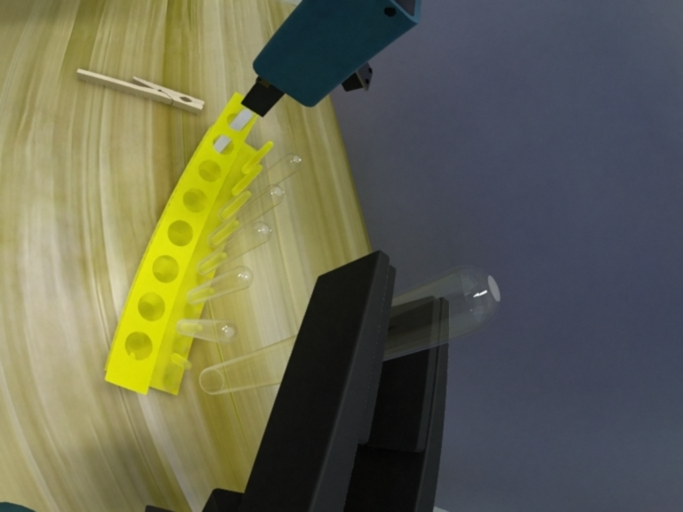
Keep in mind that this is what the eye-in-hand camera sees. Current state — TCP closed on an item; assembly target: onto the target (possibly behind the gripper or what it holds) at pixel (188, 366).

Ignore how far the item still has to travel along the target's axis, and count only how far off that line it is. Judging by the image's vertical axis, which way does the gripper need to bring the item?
Down
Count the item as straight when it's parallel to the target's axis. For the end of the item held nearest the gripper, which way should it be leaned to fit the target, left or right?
left
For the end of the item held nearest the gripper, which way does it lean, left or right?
right
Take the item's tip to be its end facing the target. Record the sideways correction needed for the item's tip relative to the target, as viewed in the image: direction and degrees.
Right, 5°
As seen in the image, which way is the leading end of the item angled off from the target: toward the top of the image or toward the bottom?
bottom
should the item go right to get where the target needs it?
yes
